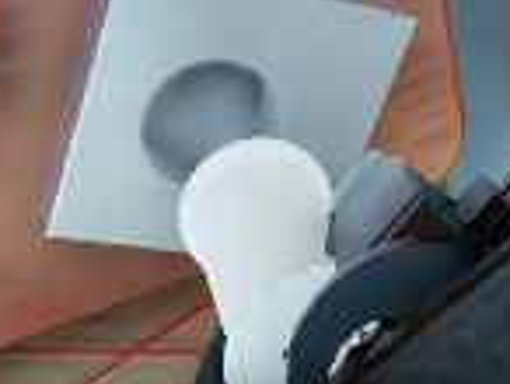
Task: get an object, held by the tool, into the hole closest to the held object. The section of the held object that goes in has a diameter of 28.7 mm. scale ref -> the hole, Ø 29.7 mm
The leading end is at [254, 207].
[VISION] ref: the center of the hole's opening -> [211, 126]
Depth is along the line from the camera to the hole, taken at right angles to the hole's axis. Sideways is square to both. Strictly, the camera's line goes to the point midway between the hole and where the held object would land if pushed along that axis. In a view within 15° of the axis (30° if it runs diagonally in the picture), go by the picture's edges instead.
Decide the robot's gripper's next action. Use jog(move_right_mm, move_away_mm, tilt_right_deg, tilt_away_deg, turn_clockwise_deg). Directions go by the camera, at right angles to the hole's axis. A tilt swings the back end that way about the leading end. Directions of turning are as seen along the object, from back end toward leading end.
jog(-0.1, -3.6, 1, 7, 0)
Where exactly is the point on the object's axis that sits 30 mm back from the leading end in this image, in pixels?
[294, 288]
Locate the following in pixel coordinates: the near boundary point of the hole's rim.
[180, 69]
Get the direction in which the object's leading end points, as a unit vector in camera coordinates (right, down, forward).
[-0.21, -0.40, 0.89]
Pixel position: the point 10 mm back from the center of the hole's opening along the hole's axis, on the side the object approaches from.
[223, 149]
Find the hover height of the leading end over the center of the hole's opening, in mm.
27.3 mm
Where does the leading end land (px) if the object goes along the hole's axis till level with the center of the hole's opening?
[218, 139]
